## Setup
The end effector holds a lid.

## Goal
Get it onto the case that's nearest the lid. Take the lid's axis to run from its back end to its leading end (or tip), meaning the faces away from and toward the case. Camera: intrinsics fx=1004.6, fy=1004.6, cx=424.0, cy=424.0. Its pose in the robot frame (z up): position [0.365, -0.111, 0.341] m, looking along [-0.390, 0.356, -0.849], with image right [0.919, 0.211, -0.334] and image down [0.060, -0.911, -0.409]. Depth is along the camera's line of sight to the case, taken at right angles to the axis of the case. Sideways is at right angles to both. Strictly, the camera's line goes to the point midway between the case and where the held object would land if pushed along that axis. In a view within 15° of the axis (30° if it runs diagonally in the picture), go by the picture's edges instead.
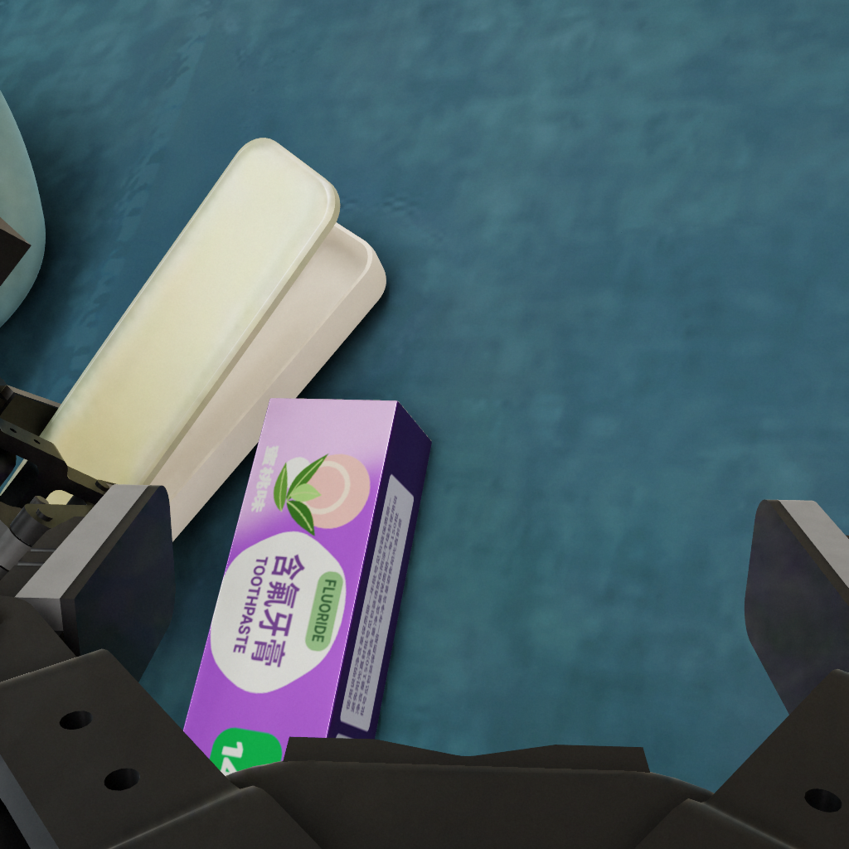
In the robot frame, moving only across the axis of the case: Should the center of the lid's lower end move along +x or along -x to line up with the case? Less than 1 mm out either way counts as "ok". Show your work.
Move down in the image ≈ -0.2 mm, along [-0.48, -0.88, 0.00]
Move farther from the camera ≈ -0.2 mm, along [-0.88, 0.48, 0.00]
x: -0.2 × -0.48 + -0.2 × -0.88 = 0.3 mm
Answer: ok
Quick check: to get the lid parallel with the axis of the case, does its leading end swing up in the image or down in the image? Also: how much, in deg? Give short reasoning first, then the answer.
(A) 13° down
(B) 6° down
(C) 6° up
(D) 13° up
Leading end at [159, 373]
10 mm back along its center line: [143, 368]
If it were straight, that would be at [144, 361]
The difference has a component of 5.7 px down in the image
At about 2.63 px/mm, that's 5.7 / 2.63 = 2.2 mm
Its back end leans asin(2.2 / 10) = 13° that way, so its leading end points up in the image
Answer: A
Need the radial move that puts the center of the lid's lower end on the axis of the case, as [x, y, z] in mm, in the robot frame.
[0.3, 0.1, 0.0]
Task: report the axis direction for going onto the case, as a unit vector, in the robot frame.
[0.00, 0.00, -1.00]
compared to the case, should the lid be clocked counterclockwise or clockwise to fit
counterclockwise
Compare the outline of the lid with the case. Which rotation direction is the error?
Clockwise
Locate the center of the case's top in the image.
[195, 402]
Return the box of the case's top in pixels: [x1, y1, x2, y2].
[17, 214, 370, 609]
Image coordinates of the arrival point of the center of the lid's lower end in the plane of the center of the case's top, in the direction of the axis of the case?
[194, 402]
